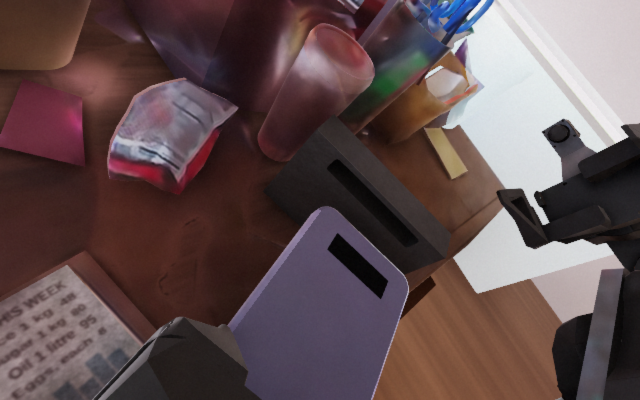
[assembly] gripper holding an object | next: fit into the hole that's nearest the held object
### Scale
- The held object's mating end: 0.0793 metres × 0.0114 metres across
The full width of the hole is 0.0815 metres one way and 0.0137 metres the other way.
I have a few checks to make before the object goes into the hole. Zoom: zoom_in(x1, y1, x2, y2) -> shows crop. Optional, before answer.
zoom_in(210, 60, 550, 400)
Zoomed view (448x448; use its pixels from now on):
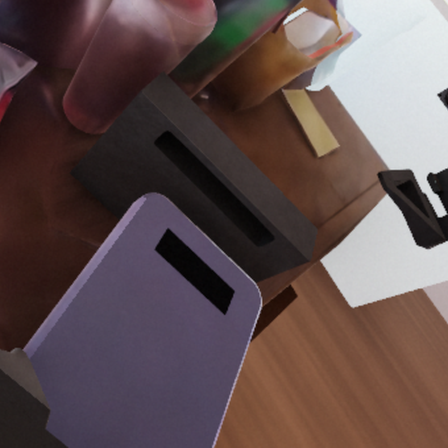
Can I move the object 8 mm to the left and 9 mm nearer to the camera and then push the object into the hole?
Not yet. Tilt the object's rear end 5° nearer to the camera, pivoting on its leading end. Then make that move, and slide it straight in.
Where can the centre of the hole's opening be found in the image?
(215, 190)
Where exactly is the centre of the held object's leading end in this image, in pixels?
(205, 242)
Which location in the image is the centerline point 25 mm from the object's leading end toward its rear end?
(185, 281)
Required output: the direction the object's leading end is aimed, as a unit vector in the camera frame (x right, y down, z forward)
[0.46, -0.60, 0.65]
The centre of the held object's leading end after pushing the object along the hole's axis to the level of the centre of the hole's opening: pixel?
(222, 208)
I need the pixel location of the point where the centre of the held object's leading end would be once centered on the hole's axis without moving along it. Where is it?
(196, 222)
